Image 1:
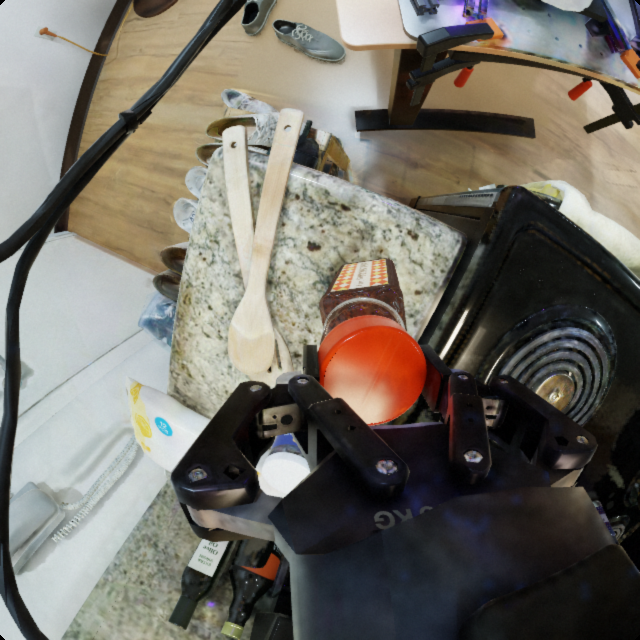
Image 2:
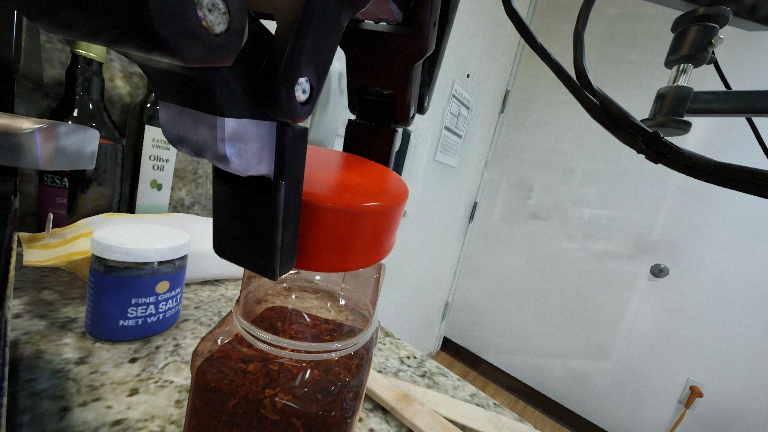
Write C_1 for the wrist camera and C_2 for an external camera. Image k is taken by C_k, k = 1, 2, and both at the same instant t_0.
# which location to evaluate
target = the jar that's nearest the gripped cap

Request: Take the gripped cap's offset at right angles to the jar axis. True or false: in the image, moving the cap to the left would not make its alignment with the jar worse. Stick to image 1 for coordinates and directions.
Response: True

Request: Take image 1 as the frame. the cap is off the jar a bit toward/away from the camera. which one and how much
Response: away, 1.0 mm

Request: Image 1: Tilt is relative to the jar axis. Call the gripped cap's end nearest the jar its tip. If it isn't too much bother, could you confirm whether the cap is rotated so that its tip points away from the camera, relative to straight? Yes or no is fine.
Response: Yes

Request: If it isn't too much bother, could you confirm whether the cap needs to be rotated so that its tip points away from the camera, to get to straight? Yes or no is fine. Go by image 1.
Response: No

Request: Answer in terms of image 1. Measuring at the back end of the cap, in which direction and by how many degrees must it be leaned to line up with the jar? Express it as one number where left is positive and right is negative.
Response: +13°

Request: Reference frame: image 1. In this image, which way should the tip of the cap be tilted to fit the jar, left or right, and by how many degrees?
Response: Right, 13 degrees
